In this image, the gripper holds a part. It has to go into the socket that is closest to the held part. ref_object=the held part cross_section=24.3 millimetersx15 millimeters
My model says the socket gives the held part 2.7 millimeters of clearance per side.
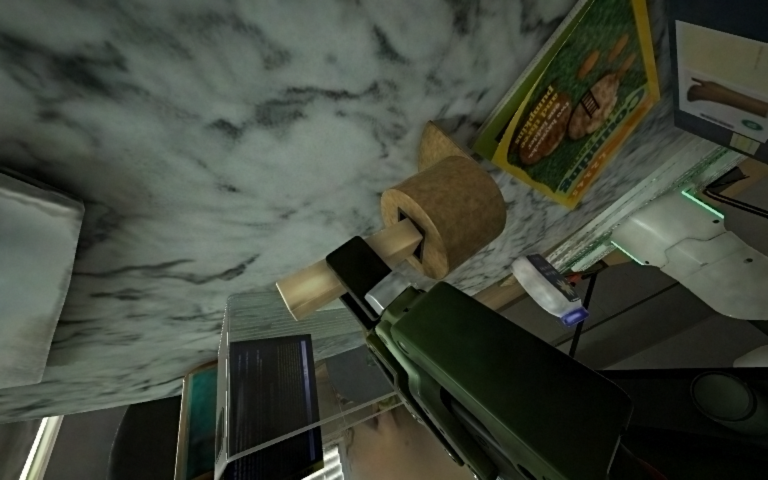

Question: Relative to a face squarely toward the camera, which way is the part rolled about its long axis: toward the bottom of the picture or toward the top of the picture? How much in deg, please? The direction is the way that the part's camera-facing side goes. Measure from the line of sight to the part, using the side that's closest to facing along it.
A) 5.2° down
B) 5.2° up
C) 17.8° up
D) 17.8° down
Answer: C
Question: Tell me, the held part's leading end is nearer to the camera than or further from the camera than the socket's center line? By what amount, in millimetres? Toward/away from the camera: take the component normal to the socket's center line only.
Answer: nearer, 7 mm
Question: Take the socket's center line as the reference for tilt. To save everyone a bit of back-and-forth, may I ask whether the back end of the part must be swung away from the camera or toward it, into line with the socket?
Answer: Away
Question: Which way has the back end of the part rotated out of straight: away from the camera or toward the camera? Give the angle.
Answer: Toward the camera, 5.8°
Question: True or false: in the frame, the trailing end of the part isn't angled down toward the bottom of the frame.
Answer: True
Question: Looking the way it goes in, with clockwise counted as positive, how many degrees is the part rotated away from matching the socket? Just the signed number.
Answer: +13.3
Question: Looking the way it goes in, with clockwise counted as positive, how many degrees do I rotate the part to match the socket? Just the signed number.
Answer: -13.3
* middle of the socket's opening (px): (410, 236)
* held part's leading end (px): (410, 237)
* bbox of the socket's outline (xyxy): [400, 211, 422, 259]
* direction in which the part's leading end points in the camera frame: [0.82, -0.42, 0.39]
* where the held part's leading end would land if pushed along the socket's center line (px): (414, 234)
